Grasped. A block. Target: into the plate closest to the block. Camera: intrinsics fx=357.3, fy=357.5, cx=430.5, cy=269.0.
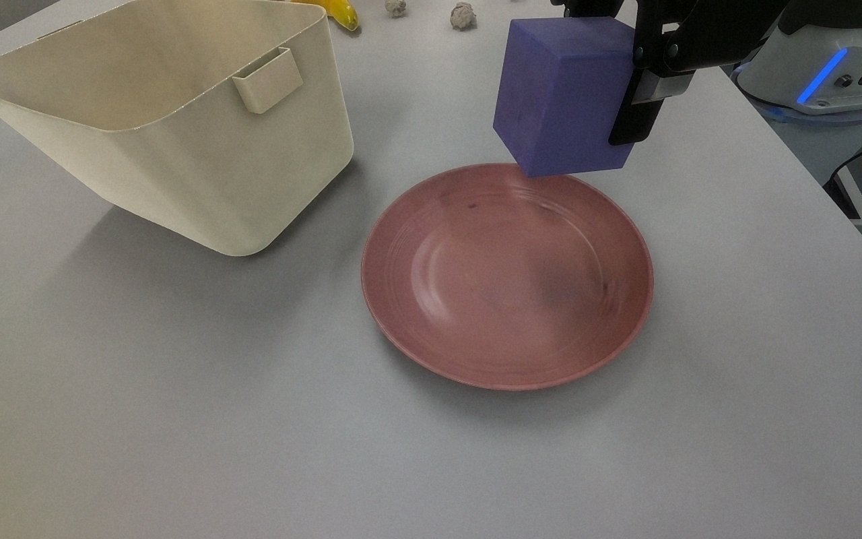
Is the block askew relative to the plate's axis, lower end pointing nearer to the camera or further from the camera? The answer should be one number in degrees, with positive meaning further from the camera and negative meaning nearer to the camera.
-7
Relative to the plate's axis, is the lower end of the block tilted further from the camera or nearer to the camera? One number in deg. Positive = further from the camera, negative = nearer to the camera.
-7
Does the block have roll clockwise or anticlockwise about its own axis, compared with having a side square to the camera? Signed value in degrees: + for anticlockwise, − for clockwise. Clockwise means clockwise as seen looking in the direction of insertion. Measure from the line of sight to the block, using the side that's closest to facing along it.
32
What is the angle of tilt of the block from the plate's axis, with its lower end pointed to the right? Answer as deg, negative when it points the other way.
-5
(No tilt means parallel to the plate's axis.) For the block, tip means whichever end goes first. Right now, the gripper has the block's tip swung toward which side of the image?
Left
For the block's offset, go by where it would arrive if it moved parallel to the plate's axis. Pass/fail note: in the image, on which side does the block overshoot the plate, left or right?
Right
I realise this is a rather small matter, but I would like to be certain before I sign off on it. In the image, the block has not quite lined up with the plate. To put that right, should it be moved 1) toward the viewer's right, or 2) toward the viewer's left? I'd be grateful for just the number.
2
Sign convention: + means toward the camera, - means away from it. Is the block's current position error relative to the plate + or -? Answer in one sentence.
The error is -.
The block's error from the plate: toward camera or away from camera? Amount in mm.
Away from camera, 34.3 mm.
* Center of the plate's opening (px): (498, 249)
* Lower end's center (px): (553, 146)
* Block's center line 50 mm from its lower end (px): (579, 55)
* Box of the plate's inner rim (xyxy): [363, 164, 649, 383]
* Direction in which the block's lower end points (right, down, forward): [-0.02, 0.67, 0.74]
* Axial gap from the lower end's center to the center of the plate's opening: 62.2 mm
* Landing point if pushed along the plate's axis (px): (538, 218)
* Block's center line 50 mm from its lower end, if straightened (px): (570, 60)
